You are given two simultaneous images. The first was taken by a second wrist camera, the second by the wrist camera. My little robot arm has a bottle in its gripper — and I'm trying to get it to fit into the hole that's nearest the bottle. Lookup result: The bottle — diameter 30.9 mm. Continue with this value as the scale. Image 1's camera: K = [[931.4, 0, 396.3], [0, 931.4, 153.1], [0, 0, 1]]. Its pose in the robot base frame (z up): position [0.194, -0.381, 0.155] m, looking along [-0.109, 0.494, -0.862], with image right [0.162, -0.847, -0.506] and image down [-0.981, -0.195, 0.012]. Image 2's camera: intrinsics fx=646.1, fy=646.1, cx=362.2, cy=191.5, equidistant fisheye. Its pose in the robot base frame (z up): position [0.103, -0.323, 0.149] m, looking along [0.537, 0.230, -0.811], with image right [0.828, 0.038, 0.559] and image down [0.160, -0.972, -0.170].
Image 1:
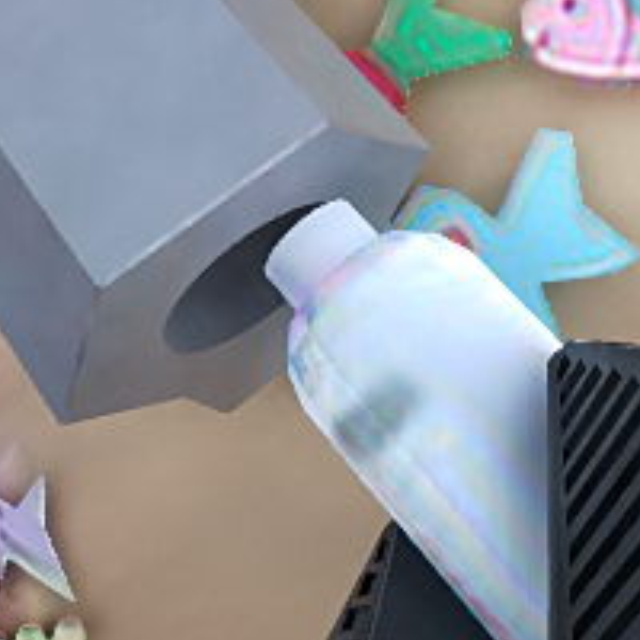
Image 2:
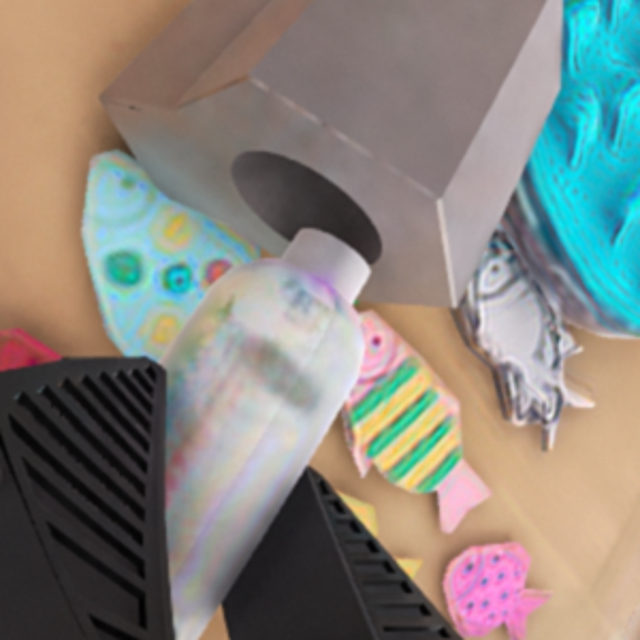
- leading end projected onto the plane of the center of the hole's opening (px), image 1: (301, 231)
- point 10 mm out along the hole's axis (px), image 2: (274, 255)
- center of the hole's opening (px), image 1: (258, 279)
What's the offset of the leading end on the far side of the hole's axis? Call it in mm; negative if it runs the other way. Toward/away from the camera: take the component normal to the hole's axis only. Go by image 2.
4.8
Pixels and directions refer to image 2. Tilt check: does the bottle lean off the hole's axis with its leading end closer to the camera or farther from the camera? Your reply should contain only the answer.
closer
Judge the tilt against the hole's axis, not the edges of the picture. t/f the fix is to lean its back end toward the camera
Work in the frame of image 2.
true
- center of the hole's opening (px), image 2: (304, 212)
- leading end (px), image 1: (308, 239)
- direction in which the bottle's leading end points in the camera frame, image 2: [0.49, -0.76, 0.44]
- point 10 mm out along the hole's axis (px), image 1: (299, 331)
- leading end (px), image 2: (334, 253)
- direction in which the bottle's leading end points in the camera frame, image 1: [-0.66, -0.67, 0.33]
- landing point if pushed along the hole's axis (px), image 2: (337, 247)
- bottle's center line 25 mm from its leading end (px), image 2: (262, 366)
